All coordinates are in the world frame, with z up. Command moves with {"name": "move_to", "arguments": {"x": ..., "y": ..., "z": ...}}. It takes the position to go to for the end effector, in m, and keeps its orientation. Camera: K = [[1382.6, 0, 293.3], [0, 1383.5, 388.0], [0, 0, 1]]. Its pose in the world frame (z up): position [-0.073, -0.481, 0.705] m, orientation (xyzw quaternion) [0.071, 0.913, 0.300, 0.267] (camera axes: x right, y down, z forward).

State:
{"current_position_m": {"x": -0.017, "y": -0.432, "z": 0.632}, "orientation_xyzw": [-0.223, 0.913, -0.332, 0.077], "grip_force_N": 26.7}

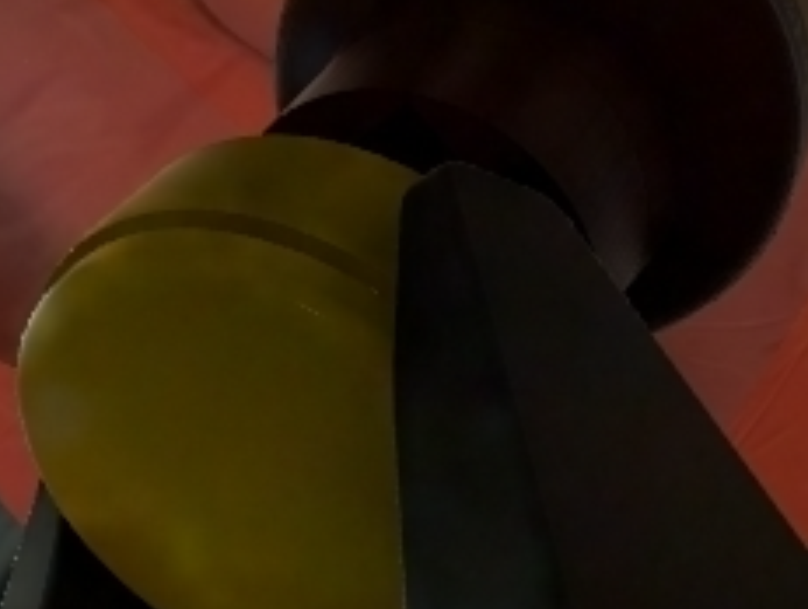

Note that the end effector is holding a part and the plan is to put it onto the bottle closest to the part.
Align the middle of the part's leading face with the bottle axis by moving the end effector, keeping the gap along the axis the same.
{"name": "move_to", "arguments": {"x": -0.019, "y": -0.435, "z": 0.632}}
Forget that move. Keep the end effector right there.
{"name": "move_to", "arguments": {"x": -0.017, "y": -0.432, "z": 0.632}}
